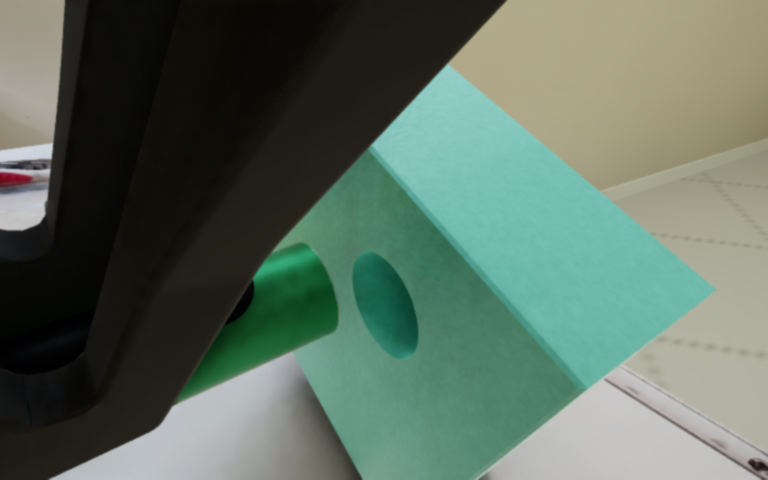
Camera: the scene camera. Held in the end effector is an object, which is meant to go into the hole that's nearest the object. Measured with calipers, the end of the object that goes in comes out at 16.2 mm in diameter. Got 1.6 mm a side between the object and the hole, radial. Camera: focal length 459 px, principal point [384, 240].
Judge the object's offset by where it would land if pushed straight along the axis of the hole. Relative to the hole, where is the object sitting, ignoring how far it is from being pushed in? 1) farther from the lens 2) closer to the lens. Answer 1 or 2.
1
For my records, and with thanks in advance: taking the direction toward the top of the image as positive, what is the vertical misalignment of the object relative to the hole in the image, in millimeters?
+7 mm
